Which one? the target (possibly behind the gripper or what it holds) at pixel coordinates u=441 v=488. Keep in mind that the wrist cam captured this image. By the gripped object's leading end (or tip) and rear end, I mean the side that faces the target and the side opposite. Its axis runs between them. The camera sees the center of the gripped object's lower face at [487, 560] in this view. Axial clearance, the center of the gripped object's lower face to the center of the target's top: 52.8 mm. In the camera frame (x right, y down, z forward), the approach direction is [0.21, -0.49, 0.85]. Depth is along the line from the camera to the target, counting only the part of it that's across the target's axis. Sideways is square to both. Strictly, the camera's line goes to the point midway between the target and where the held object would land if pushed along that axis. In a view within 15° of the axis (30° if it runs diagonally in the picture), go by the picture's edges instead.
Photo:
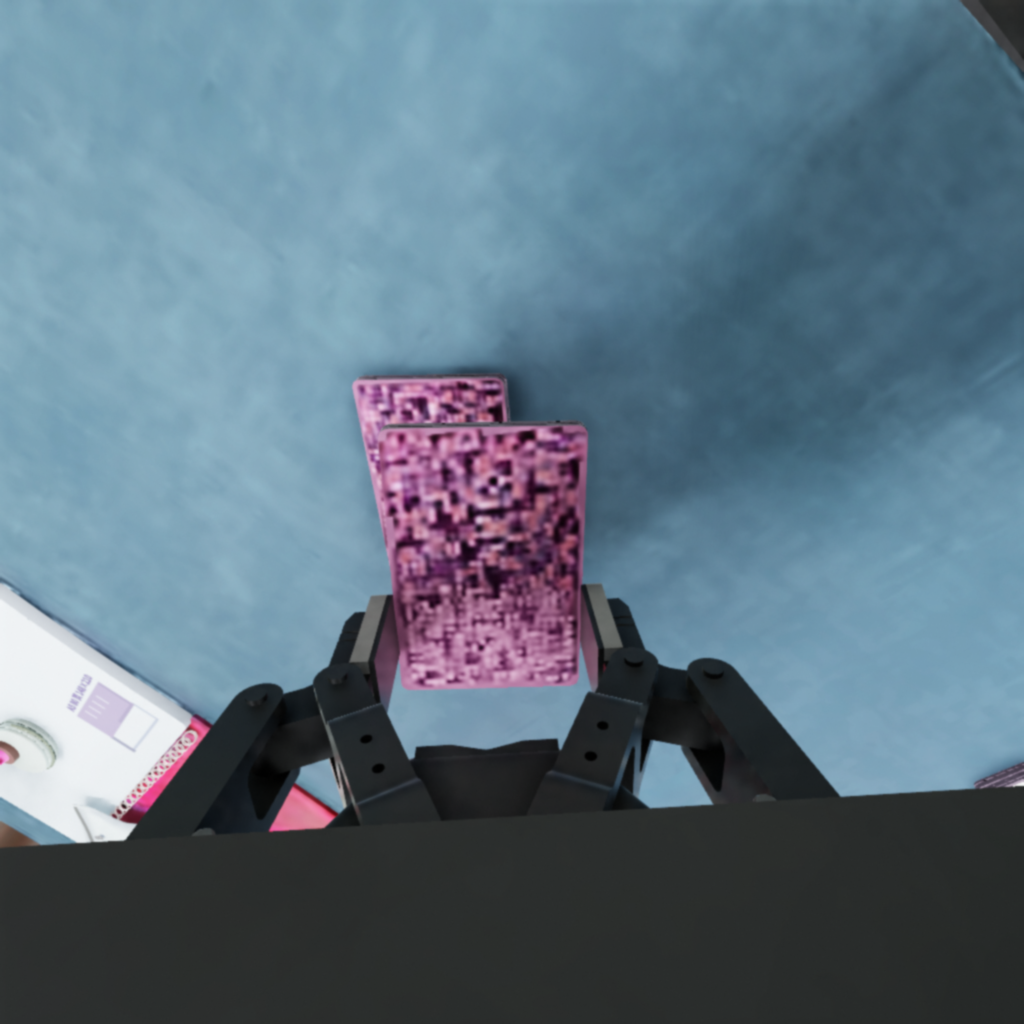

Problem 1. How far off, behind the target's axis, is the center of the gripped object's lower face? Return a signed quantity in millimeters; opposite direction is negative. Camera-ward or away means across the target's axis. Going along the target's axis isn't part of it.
-19.0
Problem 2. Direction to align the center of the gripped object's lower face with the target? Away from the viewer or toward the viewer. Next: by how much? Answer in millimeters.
Away, 19.0 mm
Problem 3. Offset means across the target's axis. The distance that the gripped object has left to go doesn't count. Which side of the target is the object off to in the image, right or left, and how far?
Right, 26.7 mm
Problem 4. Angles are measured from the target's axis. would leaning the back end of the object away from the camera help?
yes
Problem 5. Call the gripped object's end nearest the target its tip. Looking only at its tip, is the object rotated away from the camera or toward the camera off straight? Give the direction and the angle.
Away from the camera, 13°
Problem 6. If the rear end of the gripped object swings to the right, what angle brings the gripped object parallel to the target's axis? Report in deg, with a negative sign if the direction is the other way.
-9
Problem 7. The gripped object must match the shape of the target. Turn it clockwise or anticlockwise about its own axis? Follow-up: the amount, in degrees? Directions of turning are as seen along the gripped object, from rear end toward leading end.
Anticlockwise, 3 degrees
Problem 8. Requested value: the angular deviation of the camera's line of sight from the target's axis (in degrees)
33 degrees
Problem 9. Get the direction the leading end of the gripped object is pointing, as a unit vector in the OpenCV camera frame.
[-0.03, -0.39, 0.92]
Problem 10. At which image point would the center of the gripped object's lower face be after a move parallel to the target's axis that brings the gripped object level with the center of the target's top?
[520, 485]
